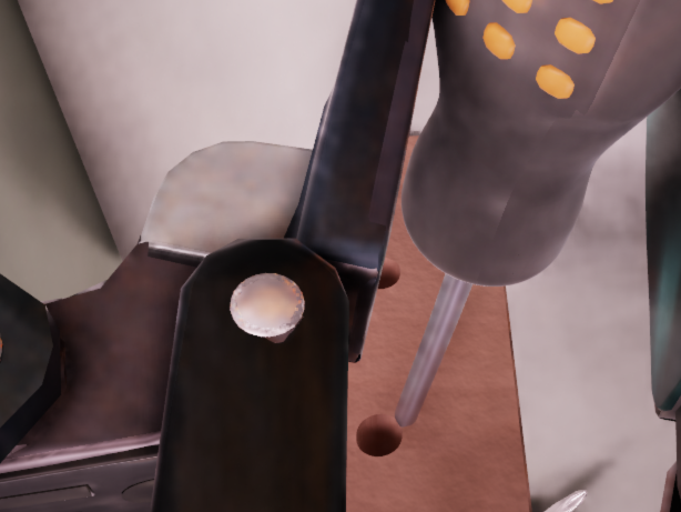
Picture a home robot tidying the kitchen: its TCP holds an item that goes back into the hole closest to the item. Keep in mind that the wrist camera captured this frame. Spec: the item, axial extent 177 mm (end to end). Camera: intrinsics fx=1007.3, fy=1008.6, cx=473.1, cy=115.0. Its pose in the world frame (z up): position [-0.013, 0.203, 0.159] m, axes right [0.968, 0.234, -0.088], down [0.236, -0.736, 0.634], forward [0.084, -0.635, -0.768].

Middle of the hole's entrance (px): (379, 434)
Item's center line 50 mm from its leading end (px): (450, 297)
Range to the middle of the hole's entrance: 21.2 cm
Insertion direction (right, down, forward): [0.00, 0.77, 0.64]
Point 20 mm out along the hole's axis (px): (373, 373)
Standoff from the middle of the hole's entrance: 8.9 mm
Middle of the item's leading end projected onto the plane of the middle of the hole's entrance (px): (404, 449)
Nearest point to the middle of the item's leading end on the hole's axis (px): (376, 408)
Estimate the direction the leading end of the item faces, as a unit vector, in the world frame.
[0.01, -0.98, -0.17]
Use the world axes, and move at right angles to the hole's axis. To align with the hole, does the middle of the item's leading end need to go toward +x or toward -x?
-x
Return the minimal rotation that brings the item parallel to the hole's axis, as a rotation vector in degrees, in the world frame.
[-10, -2, 13]
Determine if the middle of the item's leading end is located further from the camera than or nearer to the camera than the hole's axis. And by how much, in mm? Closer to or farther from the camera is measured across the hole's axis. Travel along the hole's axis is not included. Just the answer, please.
Nearer, 4.0 mm
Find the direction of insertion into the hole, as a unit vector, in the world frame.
[0.23, -0.97, 0.00]
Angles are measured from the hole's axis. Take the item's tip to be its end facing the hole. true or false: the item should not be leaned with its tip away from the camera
true
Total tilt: 16°
